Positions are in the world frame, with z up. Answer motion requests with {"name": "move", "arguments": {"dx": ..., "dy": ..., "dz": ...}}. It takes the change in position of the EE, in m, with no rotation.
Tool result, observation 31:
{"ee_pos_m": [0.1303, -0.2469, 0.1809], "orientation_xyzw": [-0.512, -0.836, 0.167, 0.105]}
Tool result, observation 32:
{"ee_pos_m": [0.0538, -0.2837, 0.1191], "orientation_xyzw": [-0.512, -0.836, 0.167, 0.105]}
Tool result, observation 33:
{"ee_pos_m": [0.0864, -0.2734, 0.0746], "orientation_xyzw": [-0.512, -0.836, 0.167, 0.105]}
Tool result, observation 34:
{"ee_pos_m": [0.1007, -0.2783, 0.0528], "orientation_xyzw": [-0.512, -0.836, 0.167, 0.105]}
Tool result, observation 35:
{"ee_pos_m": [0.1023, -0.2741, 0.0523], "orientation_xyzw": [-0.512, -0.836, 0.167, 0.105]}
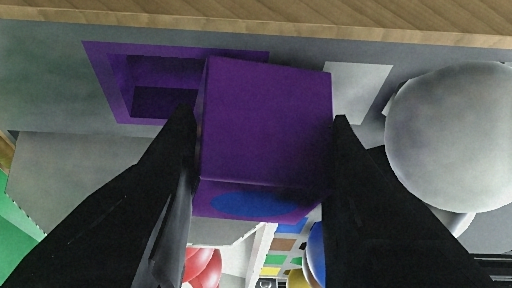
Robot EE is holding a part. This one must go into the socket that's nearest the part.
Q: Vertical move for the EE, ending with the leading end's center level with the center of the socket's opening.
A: {"name": "move", "arguments": {"dx": 0.0000, "dy": 0.0000, "dz": -0.0020}}
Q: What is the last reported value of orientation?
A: [-0.512, -0.836, 0.167, 0.105]
